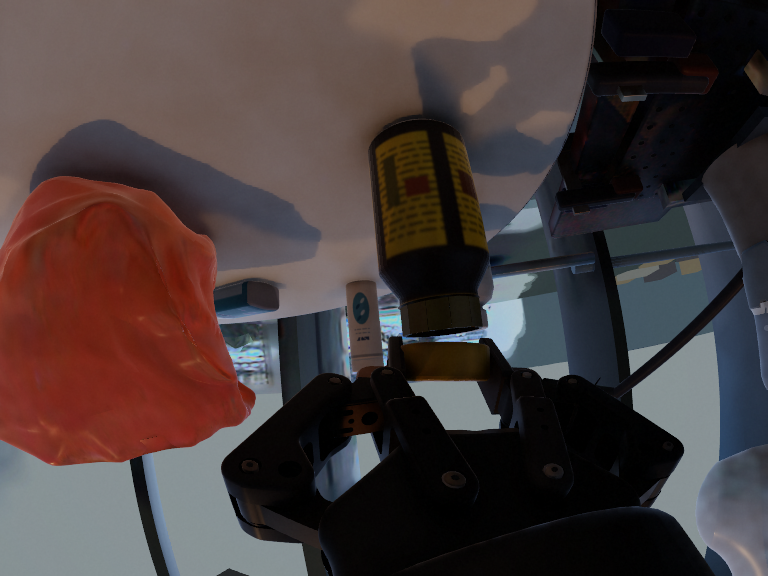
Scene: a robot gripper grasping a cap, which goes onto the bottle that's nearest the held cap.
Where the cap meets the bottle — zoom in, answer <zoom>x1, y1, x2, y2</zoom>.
<zoom>360, 270, 520, 430</zoom>
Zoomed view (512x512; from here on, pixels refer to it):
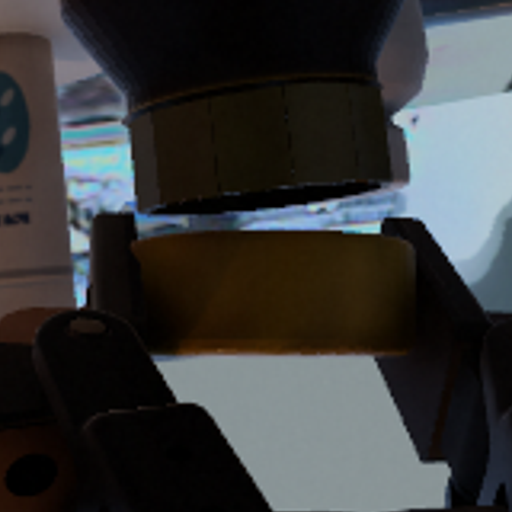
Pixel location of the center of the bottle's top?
(266, 201)
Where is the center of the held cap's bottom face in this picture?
(269, 243)
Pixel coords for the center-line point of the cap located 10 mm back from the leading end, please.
(268, 312)
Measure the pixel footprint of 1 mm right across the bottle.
7.2
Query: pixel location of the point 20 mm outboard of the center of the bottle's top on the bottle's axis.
(282, 344)
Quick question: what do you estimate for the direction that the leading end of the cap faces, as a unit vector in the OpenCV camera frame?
[0.04, -0.96, 0.27]
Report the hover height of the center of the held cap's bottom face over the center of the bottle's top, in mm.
5.6
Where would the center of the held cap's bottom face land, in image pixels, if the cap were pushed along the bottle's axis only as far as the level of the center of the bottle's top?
(265, 205)
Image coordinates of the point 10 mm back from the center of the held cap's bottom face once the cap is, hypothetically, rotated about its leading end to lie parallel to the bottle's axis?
(277, 312)
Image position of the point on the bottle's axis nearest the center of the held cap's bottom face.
(270, 241)
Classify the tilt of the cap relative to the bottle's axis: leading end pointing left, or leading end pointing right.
right
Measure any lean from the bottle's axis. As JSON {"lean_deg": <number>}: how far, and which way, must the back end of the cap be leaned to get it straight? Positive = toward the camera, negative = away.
{"lean_deg": -4}
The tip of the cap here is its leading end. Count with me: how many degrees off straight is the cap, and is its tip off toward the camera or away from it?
4 degrees, away from the camera.
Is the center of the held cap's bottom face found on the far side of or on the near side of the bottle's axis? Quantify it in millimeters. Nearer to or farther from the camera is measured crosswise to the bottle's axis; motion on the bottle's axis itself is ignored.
Hard to tell from this view: probably between 14.0 mm to the near side and 9.0 mm to the far side. A closer look or another angle would help.
